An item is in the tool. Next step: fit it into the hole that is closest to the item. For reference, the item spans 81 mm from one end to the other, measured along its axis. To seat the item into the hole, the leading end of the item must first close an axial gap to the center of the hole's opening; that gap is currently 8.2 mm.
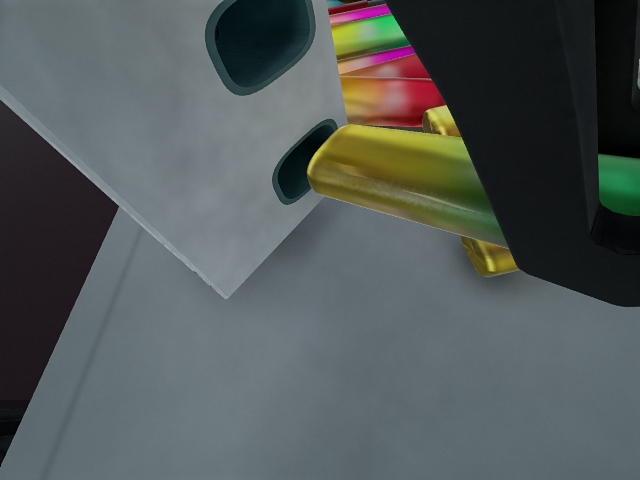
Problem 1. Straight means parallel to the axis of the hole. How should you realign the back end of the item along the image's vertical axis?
Tilt it down
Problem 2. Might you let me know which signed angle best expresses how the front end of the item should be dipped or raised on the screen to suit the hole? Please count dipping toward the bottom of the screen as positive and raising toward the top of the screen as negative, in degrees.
-4.7°
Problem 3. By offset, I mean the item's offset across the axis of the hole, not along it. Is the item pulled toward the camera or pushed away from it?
pulled
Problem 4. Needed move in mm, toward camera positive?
-3 mm
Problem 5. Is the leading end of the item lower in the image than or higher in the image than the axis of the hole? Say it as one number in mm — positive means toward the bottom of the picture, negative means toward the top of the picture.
-3
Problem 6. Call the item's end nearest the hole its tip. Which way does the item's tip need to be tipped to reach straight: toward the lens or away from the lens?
Away from the lens, by 2.6°.
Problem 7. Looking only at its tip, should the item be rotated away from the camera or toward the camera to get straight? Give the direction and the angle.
Away from the camera, 2.6°
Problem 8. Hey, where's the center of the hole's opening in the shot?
(309, 162)
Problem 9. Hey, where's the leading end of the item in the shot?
(328, 157)
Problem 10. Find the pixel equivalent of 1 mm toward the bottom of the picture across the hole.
3.7
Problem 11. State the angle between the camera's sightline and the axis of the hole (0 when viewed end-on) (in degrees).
50.0
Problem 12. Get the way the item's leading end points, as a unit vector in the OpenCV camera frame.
[-0.80, -0.31, 0.52]
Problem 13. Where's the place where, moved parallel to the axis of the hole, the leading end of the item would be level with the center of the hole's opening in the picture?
(304, 150)
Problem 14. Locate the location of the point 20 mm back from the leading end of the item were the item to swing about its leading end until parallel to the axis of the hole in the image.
(398, 178)
